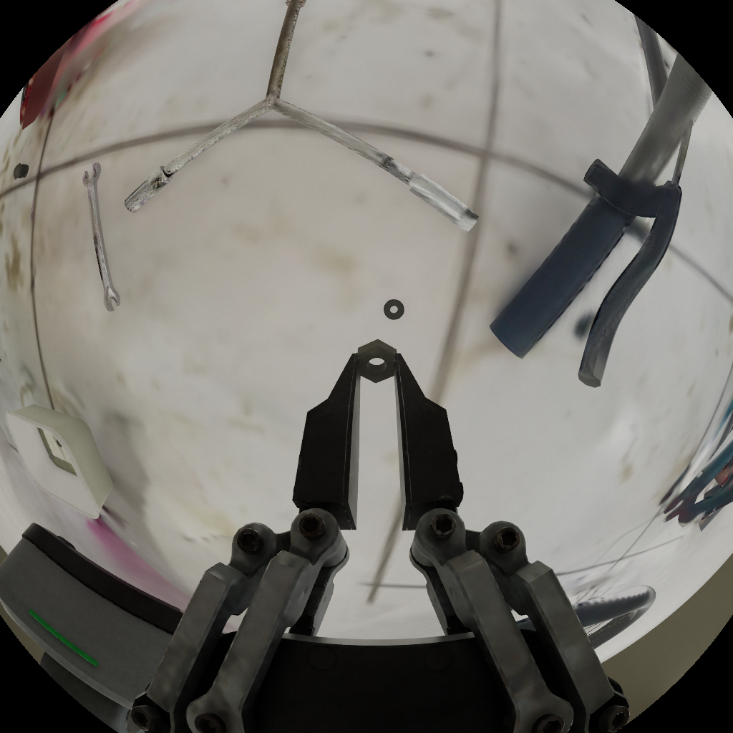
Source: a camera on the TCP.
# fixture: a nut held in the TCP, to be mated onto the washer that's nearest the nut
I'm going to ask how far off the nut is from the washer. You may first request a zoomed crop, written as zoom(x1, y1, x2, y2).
zoom(290, 270, 430, 410)
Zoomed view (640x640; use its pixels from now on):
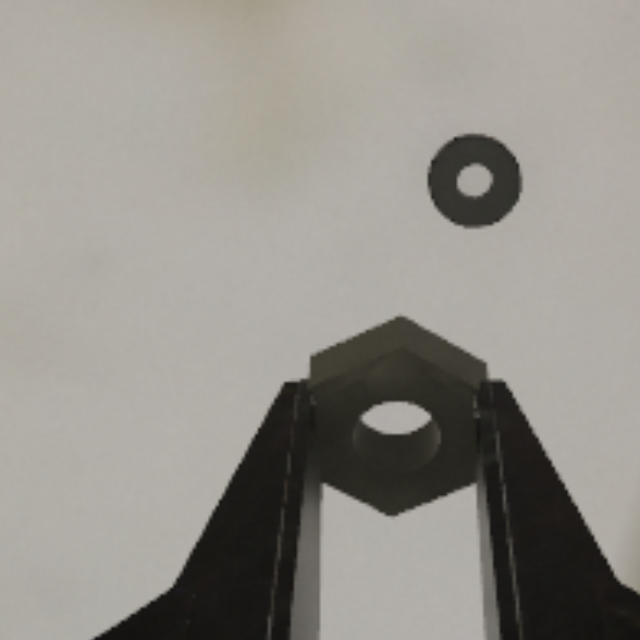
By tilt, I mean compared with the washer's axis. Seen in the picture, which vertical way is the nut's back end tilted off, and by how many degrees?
Down, 14°
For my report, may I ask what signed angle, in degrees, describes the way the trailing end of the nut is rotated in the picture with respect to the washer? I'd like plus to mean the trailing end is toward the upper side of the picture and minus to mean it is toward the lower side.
-14°
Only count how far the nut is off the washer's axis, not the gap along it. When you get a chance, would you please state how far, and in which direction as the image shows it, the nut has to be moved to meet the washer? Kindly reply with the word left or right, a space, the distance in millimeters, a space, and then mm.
right 11 mm
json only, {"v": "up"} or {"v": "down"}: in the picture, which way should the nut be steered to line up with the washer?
{"v": "up"}
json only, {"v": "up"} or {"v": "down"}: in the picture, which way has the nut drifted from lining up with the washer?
{"v": "down"}
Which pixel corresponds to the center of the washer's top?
(475, 182)
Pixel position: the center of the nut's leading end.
(395, 396)
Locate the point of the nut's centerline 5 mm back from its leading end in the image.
(396, 431)
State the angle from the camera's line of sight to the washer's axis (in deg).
10°
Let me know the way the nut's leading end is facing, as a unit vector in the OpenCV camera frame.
[0.02, -0.57, 0.82]
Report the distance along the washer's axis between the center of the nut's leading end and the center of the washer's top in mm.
Unclear when looking along the axis: roughly 66 to 87 mm. A side view would help.
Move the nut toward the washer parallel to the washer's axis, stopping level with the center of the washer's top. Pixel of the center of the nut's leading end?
(391, 206)
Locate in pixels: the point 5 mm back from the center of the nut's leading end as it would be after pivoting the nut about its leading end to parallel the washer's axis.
(396, 416)
